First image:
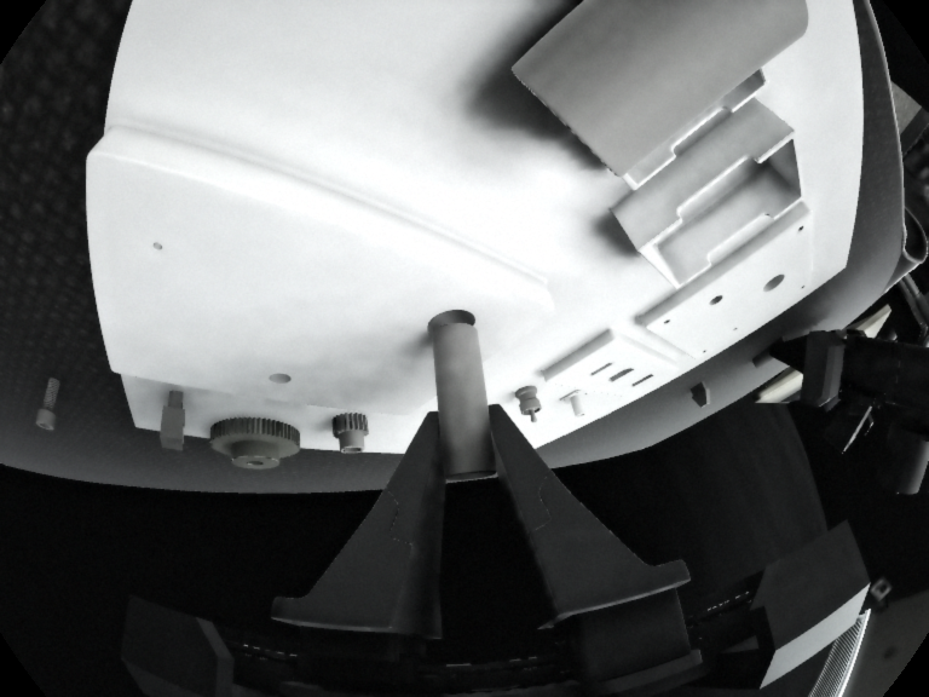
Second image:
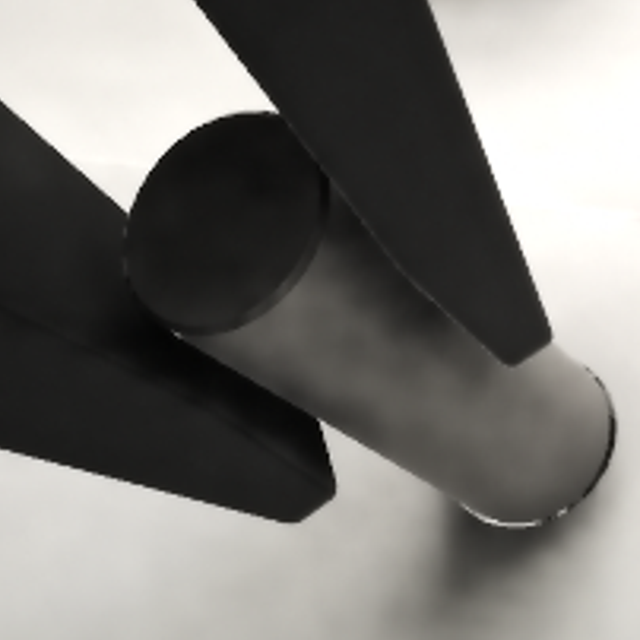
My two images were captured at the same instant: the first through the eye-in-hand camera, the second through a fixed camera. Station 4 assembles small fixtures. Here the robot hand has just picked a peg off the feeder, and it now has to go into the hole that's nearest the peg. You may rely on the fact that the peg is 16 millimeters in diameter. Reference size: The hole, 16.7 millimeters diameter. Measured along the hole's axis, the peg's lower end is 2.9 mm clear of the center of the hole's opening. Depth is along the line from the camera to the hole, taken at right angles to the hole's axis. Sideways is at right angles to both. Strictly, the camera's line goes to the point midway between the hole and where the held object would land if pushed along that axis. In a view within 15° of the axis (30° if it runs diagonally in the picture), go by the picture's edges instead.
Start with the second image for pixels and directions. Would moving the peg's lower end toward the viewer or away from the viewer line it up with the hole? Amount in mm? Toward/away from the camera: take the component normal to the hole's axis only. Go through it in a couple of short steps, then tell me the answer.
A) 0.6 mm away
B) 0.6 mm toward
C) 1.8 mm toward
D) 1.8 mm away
The second image: leading end at (528, 438), hole at (527, 438)
The first image: leading end at (454, 333), hole at (451, 324)
Let g be the gap along the axis, d the offset away from the second image's camera, and s the offset to the right in the second image
s ≈ 0.1 mm
In the second image it looks 0.0 mm out along the axis: 0.52 g + 0.86 d = 0.0
In the first image it looks 3.4 mm out along the axis: 0.84 g - 0.53 d - 0.11 s = 3.4
Solving: g = 2.9 mm, d = -1.8 mm
So: D
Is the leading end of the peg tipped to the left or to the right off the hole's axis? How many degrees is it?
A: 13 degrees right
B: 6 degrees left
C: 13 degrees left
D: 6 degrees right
D
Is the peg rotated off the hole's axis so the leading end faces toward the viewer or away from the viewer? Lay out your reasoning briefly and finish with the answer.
If it were straight, the peg would be seen about 31° from end-on
It's seen about 30° from end-on
Its tail end leans 31 - 30 = 1° toward the viewer, so its leading end points away from the viewer
So: away
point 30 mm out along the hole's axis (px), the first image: (469, 403)
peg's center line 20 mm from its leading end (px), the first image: (460, 387)
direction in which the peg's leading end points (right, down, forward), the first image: [-0.11, -0.89, 0.44]
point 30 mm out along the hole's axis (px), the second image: (390, 289)
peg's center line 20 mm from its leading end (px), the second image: (425, 364)
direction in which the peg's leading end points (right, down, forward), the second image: [0.41, 0.31, 0.86]
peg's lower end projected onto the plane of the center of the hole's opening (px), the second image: (539, 450)
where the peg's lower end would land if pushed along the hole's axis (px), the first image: (453, 326)
